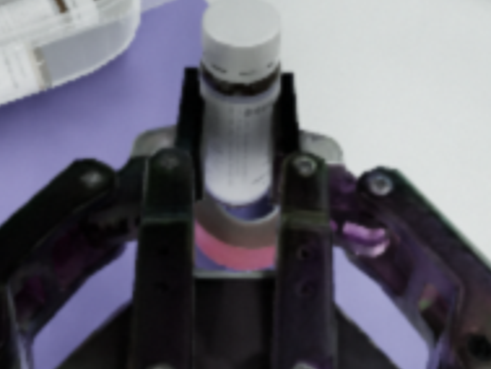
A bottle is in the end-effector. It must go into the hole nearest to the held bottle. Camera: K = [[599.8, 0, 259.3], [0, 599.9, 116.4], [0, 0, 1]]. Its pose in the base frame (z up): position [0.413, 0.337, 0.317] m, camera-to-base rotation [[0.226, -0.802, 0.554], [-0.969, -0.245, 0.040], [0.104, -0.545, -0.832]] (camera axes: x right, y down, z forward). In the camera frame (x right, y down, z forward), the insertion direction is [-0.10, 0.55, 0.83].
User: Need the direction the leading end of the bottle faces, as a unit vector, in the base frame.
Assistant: [-0.10, -0.09, -0.99]
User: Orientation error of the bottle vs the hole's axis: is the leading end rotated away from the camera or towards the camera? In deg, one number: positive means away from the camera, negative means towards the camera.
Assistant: -6
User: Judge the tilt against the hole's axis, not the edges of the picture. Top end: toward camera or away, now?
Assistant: away
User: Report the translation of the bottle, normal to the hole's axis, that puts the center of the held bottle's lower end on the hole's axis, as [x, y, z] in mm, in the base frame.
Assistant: [12.2, -4.5, 0.0]
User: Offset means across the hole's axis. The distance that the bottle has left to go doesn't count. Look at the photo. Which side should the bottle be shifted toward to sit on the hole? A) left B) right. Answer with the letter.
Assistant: B
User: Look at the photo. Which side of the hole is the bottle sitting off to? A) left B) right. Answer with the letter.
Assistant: A
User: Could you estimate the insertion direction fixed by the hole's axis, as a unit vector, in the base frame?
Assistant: [0.00, 0.00, -1.00]
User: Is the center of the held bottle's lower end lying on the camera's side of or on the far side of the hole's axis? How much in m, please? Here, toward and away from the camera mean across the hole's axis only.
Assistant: 0.012 m to the camera's side
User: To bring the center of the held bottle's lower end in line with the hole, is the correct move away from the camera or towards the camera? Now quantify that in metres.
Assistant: 0.012 m away
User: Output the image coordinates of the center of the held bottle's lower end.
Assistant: [237, 182]
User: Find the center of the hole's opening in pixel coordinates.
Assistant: [250, 189]
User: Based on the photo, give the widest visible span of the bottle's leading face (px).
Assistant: 64
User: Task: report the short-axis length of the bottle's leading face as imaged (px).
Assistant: 53
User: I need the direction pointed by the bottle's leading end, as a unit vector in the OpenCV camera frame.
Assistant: [-0.04, 0.64, 0.76]
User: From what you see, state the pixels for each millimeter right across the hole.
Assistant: 2.4
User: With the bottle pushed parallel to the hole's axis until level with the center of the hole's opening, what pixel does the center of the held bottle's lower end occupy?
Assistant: [232, 213]
